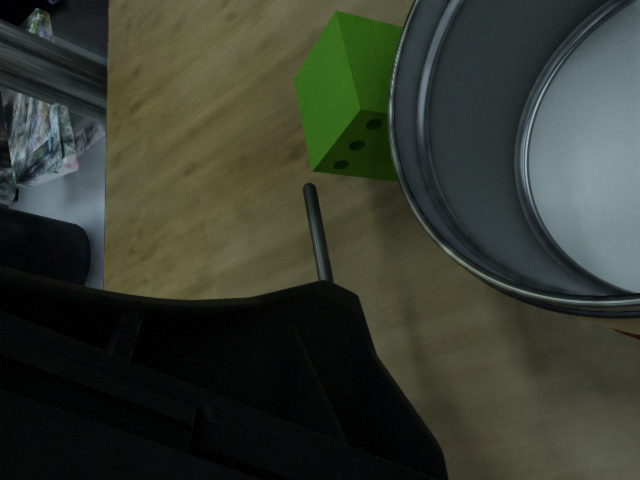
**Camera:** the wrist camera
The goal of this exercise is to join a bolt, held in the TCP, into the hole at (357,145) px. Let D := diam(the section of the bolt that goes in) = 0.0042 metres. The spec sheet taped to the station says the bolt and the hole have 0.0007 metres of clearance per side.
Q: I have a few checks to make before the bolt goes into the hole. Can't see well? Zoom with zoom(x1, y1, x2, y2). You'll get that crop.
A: zoom(180, 110, 380, 310)
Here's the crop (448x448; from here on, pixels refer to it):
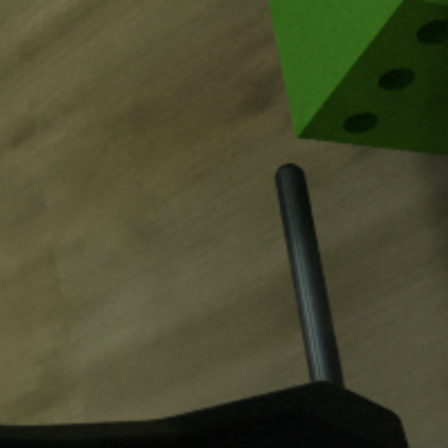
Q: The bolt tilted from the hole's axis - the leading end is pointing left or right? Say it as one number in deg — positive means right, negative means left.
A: +1
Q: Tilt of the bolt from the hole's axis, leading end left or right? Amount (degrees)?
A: 1° right
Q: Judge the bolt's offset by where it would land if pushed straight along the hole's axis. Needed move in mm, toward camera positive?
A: -7 mm
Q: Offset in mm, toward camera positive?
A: 7 mm
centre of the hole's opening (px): x=396, y=79
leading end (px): x=288, y=169
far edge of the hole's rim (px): x=398, y=89
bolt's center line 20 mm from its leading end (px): x=311, y=297
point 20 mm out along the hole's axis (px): x=424, y=194
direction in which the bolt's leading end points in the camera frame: [-0.16, -0.89, 0.43]
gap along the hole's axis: 15 mm
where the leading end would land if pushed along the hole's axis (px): x=270, y=78
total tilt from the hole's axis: 1°
